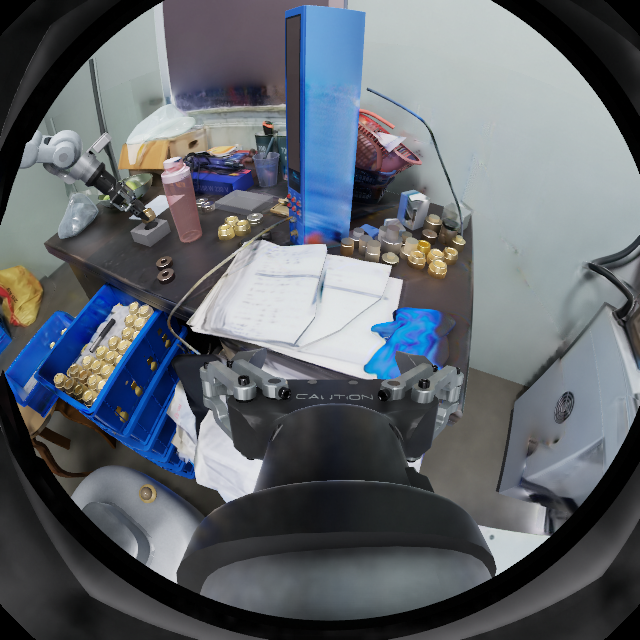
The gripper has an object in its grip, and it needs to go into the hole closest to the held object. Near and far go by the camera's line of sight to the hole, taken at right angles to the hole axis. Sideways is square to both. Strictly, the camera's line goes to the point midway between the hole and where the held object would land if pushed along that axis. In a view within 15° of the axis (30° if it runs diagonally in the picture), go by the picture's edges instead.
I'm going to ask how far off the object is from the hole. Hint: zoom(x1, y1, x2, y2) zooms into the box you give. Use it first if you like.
zoom(120, 180, 220, 280)
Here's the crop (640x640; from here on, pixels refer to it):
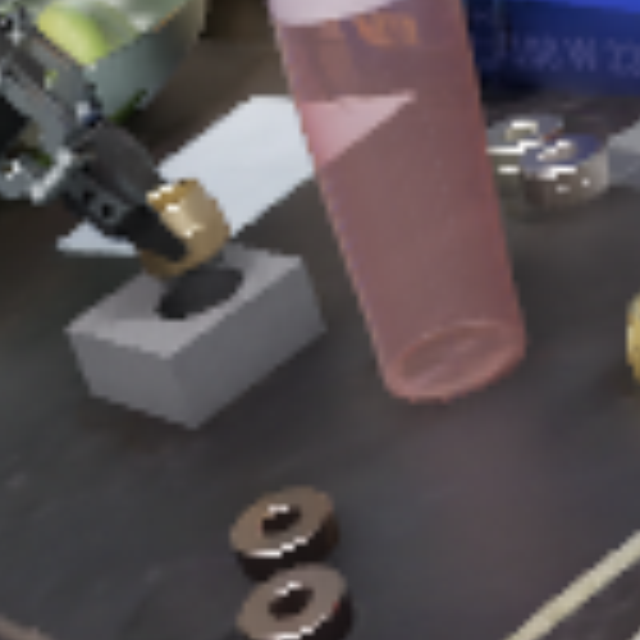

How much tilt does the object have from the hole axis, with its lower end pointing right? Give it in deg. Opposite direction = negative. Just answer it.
+7

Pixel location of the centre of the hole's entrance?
(199, 293)

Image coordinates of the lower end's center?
(188, 251)

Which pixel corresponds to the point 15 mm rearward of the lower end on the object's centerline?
(174, 222)

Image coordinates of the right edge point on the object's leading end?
(230, 228)

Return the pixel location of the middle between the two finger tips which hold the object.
(186, 238)

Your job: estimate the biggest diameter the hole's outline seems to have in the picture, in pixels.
96 px

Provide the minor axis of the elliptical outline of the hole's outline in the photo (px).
38 px

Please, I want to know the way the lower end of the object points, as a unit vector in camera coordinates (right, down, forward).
[0.10, 0.63, 0.77]

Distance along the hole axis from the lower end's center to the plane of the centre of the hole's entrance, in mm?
Unclear at this size: about 0 to 34 mm. A closer look would help.

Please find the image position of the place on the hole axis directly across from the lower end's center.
(186, 255)
